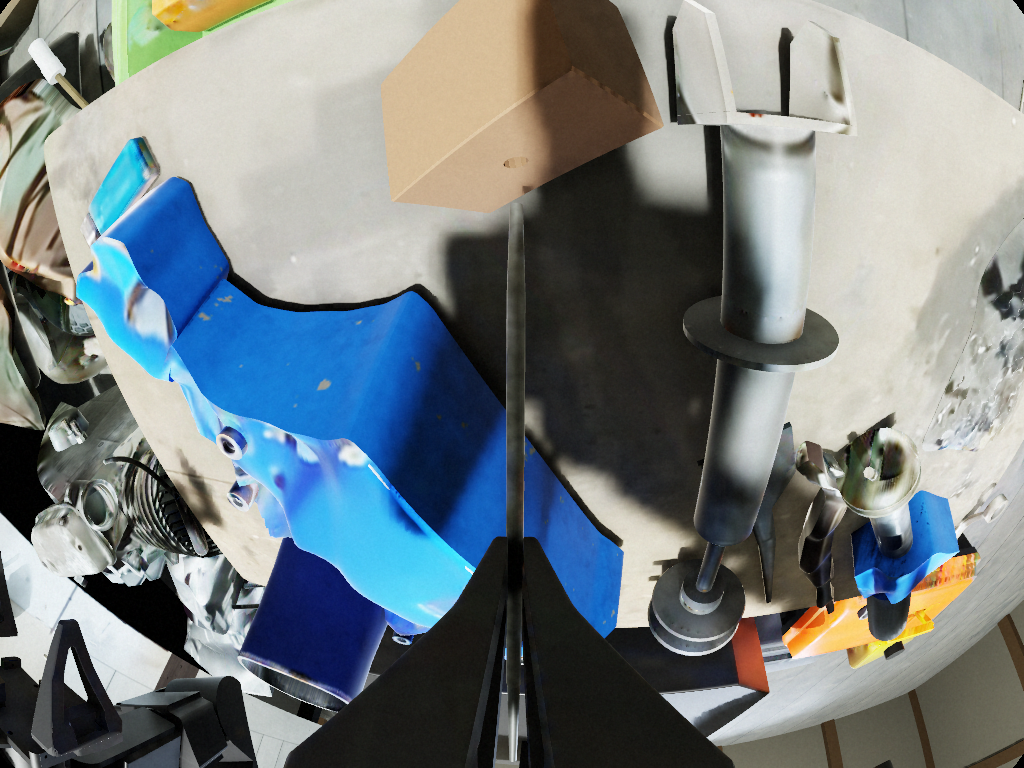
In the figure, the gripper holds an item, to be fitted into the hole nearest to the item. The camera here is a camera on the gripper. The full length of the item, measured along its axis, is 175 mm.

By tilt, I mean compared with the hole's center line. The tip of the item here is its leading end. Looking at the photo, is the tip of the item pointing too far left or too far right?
It's pointing too far right.
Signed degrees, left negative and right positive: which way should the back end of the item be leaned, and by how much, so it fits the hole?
+10°
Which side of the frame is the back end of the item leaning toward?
Left
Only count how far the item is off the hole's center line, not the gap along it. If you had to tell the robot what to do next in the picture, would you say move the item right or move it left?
I'd say move it right.
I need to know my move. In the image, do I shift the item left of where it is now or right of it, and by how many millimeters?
Right of it, 1.8 mm
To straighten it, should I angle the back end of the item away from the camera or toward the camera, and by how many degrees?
Toward the camera, 4 degrees
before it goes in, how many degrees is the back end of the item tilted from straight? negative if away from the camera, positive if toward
-4°
